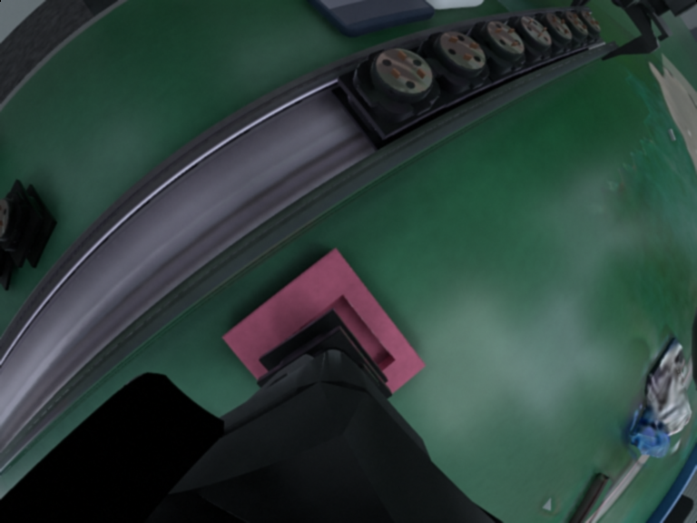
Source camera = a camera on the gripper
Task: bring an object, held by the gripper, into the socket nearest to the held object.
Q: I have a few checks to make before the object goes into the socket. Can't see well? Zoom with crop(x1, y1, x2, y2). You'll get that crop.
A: crop(170, 210, 420, 460)
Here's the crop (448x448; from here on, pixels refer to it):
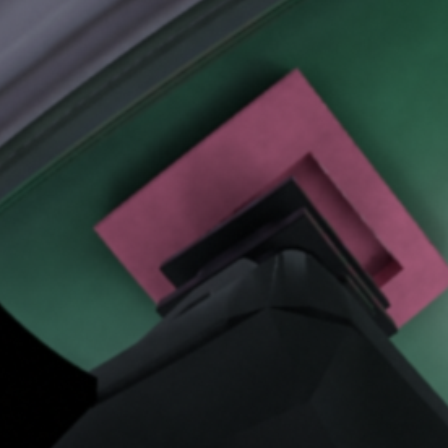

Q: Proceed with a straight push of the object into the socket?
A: No. Tilt the object's back end 5.8 degrees to the right and 9.4 degrees toward the viewer, pivoting on its leading end. Shift the object 8 mm to the right. Then guide it straight in.

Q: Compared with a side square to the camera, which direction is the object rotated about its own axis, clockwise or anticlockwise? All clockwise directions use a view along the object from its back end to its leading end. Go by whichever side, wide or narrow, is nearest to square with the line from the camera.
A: anticlockwise

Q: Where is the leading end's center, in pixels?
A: (276, 284)

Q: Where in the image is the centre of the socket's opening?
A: (301, 258)

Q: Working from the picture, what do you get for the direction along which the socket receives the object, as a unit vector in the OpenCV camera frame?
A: [-0.15, 0.04, 0.99]

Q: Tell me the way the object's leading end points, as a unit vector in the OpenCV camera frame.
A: [-0.10, -0.15, 0.98]

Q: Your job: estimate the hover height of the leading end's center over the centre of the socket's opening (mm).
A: 17

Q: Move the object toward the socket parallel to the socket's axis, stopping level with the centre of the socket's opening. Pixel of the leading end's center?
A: (272, 265)
